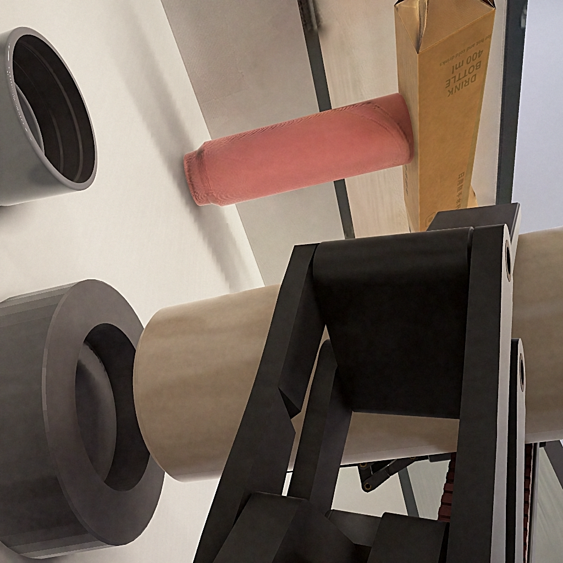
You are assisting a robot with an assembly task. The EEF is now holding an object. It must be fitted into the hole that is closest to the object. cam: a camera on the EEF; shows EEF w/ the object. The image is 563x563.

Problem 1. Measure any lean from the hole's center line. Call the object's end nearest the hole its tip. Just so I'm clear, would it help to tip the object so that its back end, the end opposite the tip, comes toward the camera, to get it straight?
No

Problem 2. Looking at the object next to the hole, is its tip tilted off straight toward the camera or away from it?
Its tip is tilted off away from the camera.

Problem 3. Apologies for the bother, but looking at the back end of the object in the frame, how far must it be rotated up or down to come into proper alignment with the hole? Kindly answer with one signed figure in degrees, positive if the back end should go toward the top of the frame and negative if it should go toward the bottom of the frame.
+2°

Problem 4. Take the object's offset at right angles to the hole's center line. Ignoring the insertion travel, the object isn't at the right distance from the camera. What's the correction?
Move it farther from the camera.
